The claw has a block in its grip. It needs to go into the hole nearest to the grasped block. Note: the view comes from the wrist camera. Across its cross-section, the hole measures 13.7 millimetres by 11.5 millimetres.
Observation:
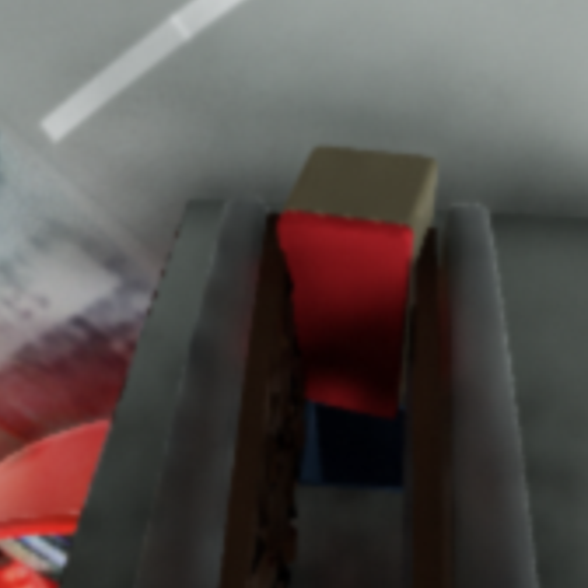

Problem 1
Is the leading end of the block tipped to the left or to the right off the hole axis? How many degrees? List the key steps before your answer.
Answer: Leading end at [360, 377]
30 mm back along its center line: [354, 211]
If it were straight, that would be at [353, 174]
The difference has a component of 0.1 px to the left
At about 11.06 px/mm, that's 0.1 / 11.06 = 0.0 mm
Its rear end leans asin(0.0 / 30) = 0° that way
So: 0°

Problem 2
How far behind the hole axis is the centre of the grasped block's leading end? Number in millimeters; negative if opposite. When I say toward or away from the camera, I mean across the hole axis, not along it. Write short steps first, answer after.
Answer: Leading end at [360, 377], hole at [361, 444]
Gap along the axis ≈ 9.1 mm
Pushed straight in, it lands at [362, 422]
Its miss has a component of 22.2 px away from the viewer
Scale that way ≈ 6.61 px/mm
Offset = 22.2 / 6.61 = 3.4 mm
So: 3.4

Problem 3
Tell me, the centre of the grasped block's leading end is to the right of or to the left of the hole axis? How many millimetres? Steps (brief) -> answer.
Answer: Leading end at [360, 377], hole at [361, 444]
Gap along the axis ≈ 9.1 mm
Pushed straight in, it lands at [362, 422]
Its miss has a component of 1.8 px to the right
Scale that way ≈ 8.09 px/mm
Offset = 1.8 / 8.09 = 0.2 mm
So: 0.2 mm right

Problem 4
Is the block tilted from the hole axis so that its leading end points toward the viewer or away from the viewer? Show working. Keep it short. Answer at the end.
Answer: If it were straight, the block would be seen about 38° from end-on
It's seen about 29° from end-on
Its rear end leans 38 - 29 = 9° toward the viewer, so its leading end points away from the viewer
So: away

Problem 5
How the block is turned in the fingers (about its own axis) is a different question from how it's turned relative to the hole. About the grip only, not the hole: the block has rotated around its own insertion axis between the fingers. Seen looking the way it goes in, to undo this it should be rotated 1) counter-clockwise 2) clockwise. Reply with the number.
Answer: 1

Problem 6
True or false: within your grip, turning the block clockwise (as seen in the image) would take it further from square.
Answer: True

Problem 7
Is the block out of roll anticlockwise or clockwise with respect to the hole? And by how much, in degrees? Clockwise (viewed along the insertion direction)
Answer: 12° clockwise

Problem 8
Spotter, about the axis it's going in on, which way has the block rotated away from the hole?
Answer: Clockwise

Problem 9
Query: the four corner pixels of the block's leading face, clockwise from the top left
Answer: [328, 333], [417, 356], [395, 424], [302, 399]

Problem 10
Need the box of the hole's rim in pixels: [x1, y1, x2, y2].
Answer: [299, 404, 419, 488]

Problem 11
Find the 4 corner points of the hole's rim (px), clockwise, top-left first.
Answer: [312, 404], [419, 410], [414, 488], [299, 480]

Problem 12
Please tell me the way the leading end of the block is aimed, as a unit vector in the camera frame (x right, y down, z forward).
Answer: [0.01, 0.61, 0.80]

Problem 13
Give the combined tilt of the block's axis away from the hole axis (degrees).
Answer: 9
